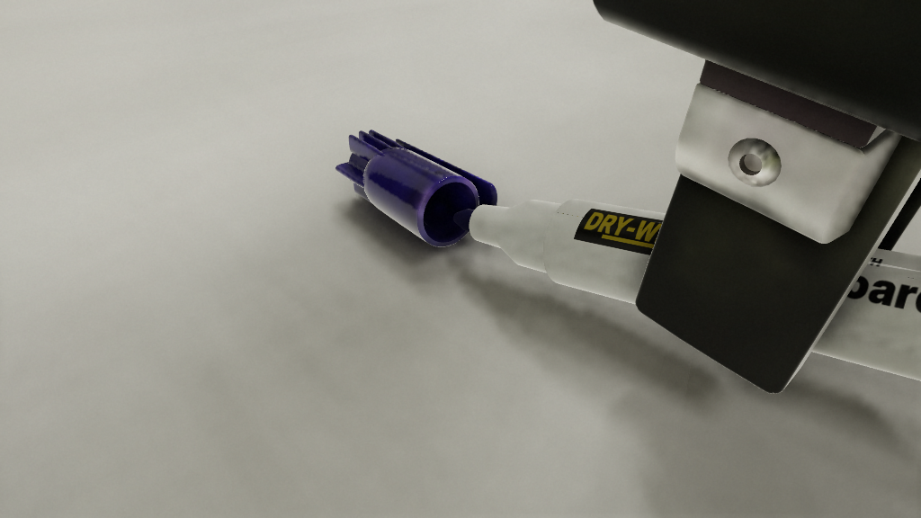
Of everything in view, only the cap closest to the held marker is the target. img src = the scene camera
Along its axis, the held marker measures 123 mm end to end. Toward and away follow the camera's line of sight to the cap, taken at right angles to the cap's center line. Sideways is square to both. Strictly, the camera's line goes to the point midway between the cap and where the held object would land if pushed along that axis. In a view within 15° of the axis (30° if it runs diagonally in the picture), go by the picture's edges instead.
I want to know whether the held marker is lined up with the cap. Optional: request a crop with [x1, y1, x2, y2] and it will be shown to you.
[360, 100, 570, 310]
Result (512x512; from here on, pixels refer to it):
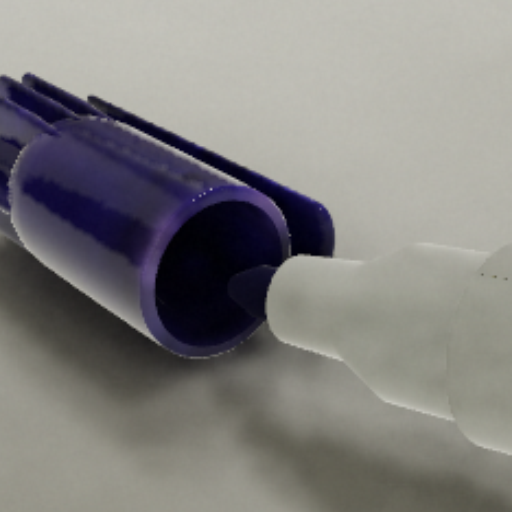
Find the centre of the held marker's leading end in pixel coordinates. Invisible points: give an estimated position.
[231, 285]
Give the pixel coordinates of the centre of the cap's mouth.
[219, 274]
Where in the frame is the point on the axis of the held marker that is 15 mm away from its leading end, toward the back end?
[367, 314]
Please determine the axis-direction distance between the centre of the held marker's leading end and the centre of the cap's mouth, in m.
0.0023
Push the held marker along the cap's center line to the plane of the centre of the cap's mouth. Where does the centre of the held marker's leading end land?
[215, 275]
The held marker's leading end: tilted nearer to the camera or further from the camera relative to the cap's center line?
nearer
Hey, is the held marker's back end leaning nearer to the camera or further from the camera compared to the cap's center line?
further
